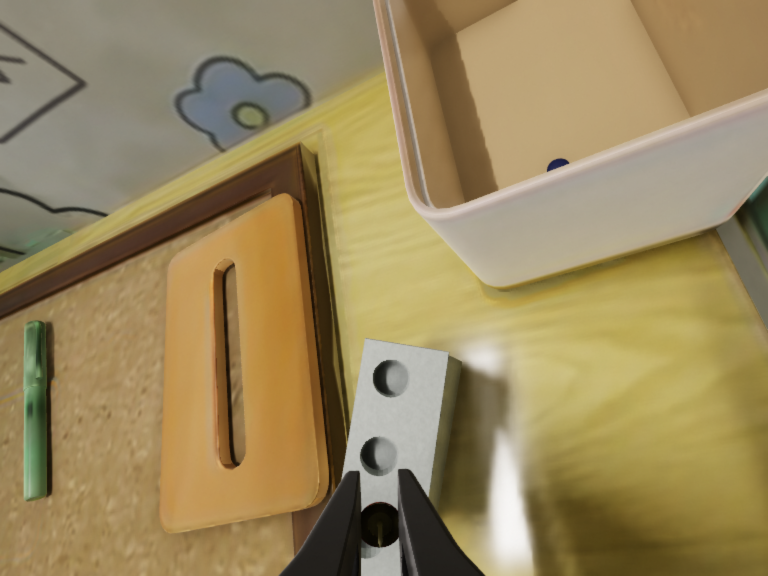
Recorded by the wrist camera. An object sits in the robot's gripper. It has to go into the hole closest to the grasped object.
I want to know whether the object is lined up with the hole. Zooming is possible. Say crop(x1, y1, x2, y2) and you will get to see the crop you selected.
crop(230, 366, 440, 576)
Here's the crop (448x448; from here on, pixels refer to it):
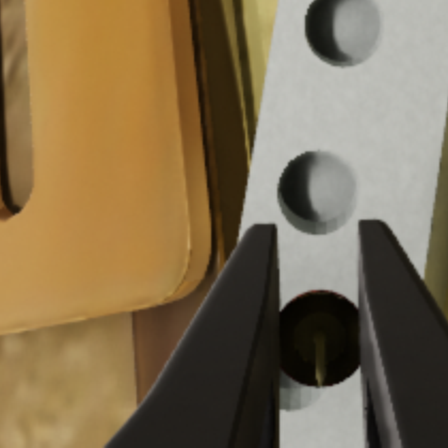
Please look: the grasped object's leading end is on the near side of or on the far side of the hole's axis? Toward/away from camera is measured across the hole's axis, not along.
Far side
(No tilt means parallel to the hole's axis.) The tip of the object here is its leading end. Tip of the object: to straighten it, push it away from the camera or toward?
Away
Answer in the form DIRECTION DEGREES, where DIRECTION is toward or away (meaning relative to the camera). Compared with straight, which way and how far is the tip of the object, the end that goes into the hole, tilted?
toward 8
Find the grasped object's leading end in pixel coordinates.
[319, 327]
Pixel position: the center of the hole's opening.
[317, 192]
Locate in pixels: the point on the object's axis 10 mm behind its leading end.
[320, 381]
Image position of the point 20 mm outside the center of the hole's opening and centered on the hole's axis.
[318, 235]
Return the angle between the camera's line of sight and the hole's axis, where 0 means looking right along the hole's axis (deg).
15
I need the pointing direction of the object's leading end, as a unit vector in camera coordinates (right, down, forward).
[-0.02, -0.01, 1.00]
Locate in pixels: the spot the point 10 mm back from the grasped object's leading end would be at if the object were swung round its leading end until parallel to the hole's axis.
[320, 368]
